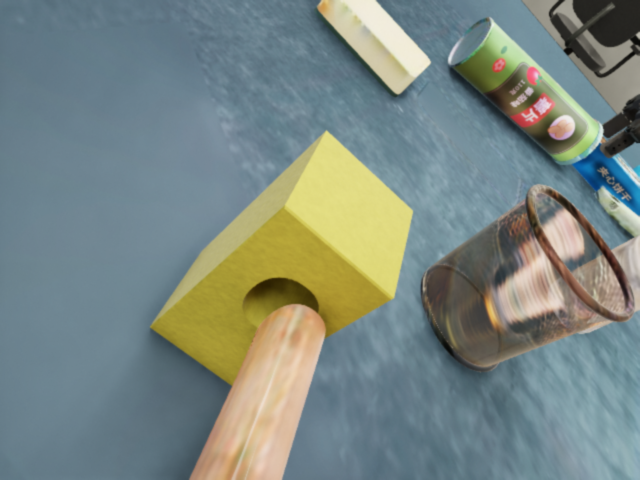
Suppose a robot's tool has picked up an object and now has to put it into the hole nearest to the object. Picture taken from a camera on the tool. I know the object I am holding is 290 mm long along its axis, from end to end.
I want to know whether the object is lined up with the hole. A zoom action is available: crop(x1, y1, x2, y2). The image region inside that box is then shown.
crop(130, 180, 430, 480)
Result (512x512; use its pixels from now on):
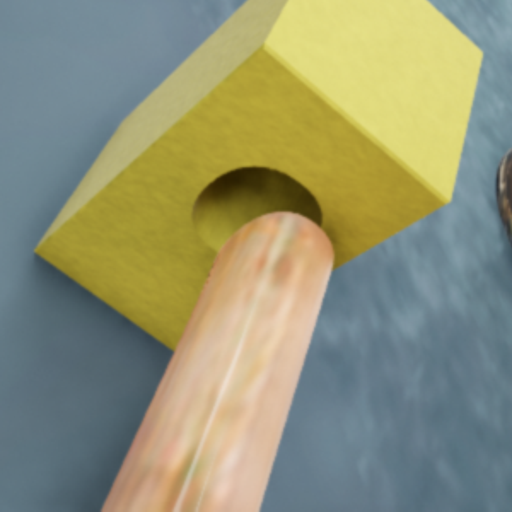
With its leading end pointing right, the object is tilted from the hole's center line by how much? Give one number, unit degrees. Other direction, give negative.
-1
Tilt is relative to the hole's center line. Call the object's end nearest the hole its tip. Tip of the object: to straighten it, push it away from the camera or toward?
Toward
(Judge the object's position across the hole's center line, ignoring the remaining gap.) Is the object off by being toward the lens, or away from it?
Away from the lens, 4.6 mm.
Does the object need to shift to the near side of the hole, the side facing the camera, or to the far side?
near
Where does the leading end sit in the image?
[274, 259]
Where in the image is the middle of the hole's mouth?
[255, 218]
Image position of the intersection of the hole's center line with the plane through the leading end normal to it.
[248, 233]
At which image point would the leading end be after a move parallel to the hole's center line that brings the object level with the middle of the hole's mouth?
[280, 244]
